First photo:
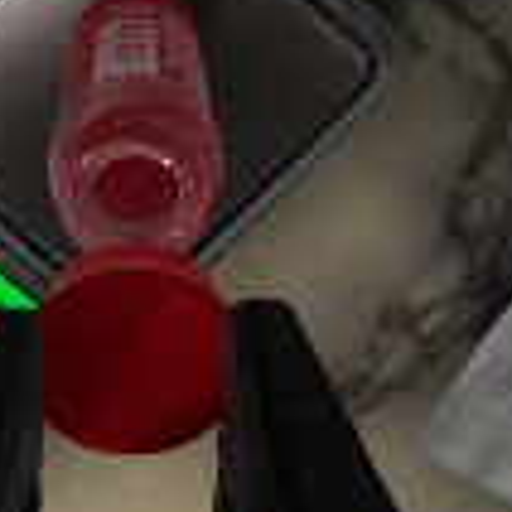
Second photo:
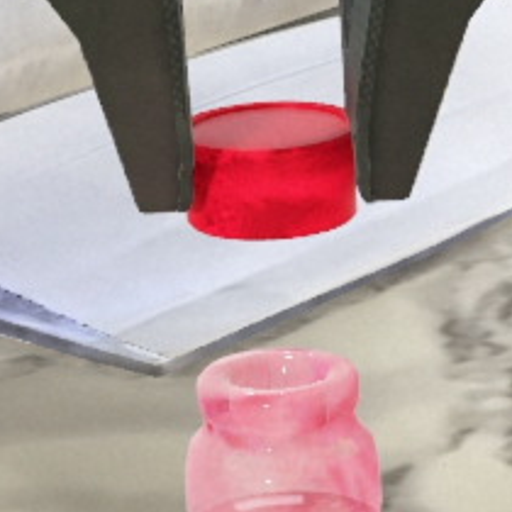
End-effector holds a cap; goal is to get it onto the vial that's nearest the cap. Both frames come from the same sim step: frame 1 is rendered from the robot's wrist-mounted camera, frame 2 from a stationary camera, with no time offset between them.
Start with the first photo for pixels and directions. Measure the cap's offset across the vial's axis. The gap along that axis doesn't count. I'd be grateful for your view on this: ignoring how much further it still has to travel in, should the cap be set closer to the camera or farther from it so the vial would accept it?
closer
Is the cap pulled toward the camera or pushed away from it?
pushed
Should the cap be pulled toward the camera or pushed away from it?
pulled
